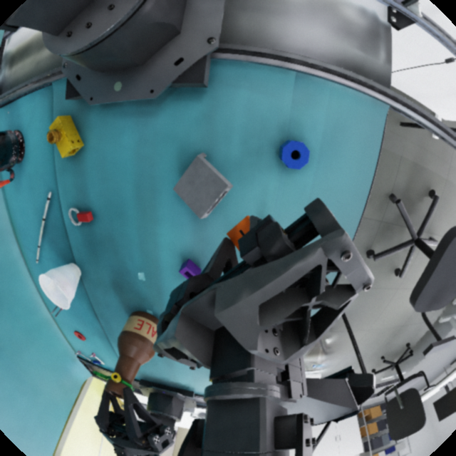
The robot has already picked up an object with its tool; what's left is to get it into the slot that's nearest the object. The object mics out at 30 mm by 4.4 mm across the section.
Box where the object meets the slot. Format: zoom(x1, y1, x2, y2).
zoom(180, 160, 280, 260)
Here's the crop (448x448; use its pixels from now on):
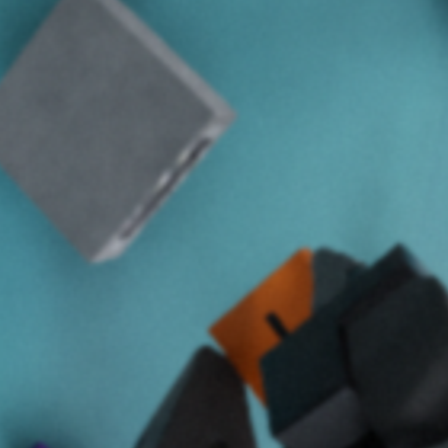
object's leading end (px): (255, 289)
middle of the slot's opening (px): (164, 189)
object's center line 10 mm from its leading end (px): (283, 325)
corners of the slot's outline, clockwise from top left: (203, 138), (213, 138), (128, 238), (116, 240)
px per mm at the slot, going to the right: 4.5
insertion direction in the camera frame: [-0.68, -0.72, 0.16]
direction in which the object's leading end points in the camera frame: [-0.59, -0.79, 0.14]
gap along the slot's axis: 30.3 mm
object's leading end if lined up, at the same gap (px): (257, 286)
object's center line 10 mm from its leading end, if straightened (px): (287, 322)

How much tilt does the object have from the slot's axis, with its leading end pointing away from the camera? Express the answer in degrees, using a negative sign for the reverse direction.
0

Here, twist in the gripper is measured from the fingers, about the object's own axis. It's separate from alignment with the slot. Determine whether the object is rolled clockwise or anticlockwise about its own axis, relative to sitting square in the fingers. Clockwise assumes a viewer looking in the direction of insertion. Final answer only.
anticlockwise

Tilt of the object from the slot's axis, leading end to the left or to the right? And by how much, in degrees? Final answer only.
right, 7°

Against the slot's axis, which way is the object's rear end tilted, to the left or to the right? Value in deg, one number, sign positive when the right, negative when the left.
-7

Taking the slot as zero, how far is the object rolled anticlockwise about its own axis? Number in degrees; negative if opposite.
+6

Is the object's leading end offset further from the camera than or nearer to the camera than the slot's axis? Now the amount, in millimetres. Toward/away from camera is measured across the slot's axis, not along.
Hard to tell from this view: probably between 7.0 mm nearer and 5.0 mm further. I'd look again from closer, or from another side.
